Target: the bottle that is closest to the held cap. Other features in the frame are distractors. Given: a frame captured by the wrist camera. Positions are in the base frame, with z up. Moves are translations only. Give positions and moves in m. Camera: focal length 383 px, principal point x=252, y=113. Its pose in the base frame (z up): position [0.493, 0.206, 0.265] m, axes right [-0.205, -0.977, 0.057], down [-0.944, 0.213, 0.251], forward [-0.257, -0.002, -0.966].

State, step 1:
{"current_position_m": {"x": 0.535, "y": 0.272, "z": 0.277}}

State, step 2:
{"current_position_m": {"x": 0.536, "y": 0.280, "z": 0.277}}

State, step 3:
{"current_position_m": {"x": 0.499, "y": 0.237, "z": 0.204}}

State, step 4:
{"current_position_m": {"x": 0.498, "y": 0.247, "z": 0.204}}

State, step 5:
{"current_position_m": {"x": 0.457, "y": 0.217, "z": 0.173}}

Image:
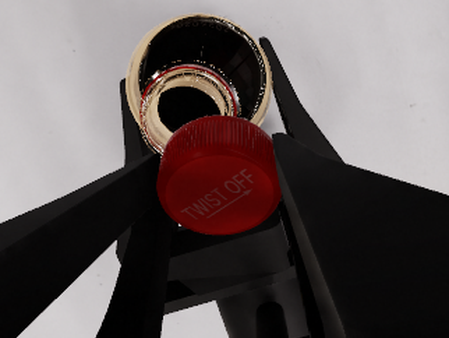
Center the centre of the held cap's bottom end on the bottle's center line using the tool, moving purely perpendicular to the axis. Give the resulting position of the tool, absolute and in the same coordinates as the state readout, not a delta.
{"x": 0.466, "y": 0.226, "z": 0.173}

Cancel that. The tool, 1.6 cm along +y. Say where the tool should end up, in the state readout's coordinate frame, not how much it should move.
{"x": 0.457, "y": 0.233, "z": 0.173}
